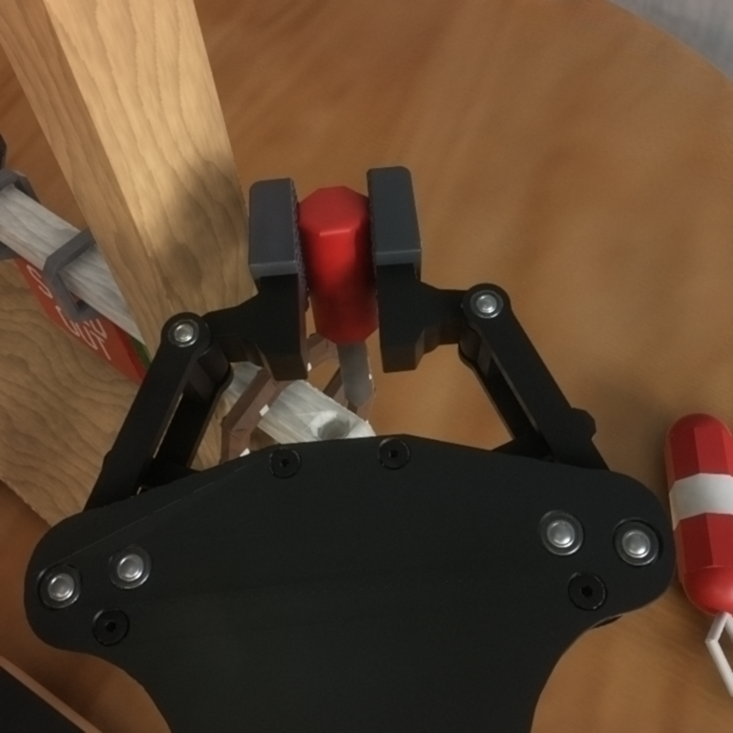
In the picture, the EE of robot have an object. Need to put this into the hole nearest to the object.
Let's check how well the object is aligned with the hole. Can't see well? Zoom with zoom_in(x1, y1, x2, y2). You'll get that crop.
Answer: zoom_in(230, 290, 470, 530)
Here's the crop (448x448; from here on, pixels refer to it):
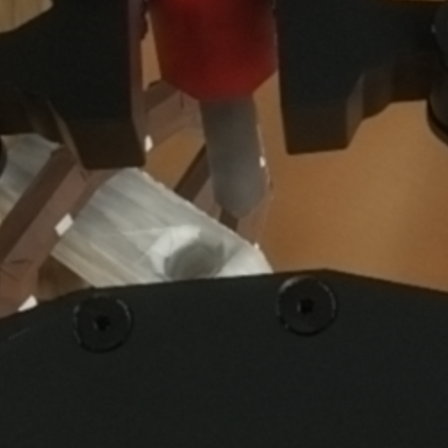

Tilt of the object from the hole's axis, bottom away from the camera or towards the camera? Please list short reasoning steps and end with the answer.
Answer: If it were straight, the object would be seen about 34° from end-on
It's seen about 38° from end-on
Its back end leans 38 - 34 = 4° away from the camera, so its bottom points towards the camera
Answer: Towards

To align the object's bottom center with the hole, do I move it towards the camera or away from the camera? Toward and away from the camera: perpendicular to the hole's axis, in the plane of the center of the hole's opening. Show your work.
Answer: Bottom at (241, 210), hole at (188, 256)
Gap along the axis ≈ 15.0 mm
Pushed straight in, it lands at (251, 274)
Its miss has a component of 29.5 px towards the camera
Scale that way ≈ 6.59 px/mm
Offset = 29.5 / 6.59 = 4.5 mm
Answer: Away

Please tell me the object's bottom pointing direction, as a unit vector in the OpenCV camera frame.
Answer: [0.08, 0.64, 0.76]

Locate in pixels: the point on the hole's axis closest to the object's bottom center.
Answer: (174, 191)
